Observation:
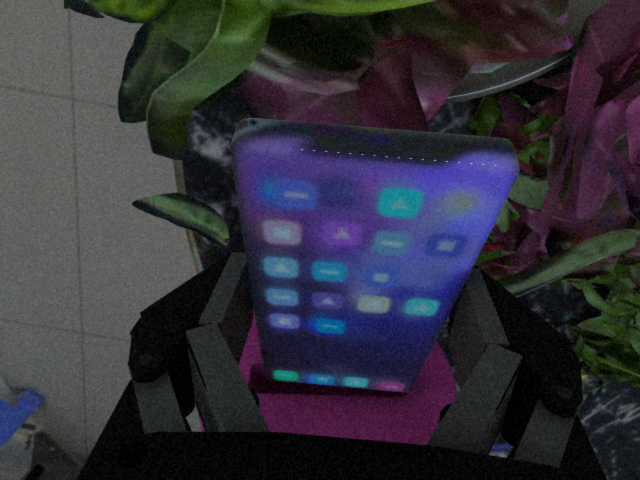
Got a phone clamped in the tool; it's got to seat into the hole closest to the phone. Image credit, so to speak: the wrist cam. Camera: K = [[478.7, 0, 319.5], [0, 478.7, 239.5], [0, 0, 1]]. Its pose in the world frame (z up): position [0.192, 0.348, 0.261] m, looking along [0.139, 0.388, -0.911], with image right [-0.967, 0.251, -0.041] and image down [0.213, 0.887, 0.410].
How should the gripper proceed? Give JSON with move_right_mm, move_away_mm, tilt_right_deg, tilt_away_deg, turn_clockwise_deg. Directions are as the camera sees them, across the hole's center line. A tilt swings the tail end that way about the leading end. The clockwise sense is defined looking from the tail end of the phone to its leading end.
{"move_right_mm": -4.8, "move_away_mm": 0.0, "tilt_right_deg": -3, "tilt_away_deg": 11, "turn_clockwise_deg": -2}
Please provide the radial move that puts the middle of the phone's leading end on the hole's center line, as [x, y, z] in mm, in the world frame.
[4.6, -1.1, 0.1]
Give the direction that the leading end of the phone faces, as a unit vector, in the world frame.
[0.27, 0.84, -0.46]
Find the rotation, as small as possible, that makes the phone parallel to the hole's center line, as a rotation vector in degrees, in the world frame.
[11, -2, 3]
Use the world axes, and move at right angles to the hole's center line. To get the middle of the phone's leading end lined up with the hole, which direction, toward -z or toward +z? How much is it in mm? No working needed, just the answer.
0 mm
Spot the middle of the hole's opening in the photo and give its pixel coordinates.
[327, 379]
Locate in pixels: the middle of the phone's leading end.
[337, 376]
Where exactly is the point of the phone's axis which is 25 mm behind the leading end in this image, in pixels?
[341, 352]
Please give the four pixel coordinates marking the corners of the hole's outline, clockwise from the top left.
[251, 363], [404, 366], [407, 397], [246, 392]
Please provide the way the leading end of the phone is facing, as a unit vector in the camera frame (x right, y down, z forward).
[-0.03, 0.62, 0.79]
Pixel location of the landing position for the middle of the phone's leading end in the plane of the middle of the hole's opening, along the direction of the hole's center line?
[337, 379]
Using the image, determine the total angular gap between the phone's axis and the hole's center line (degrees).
12
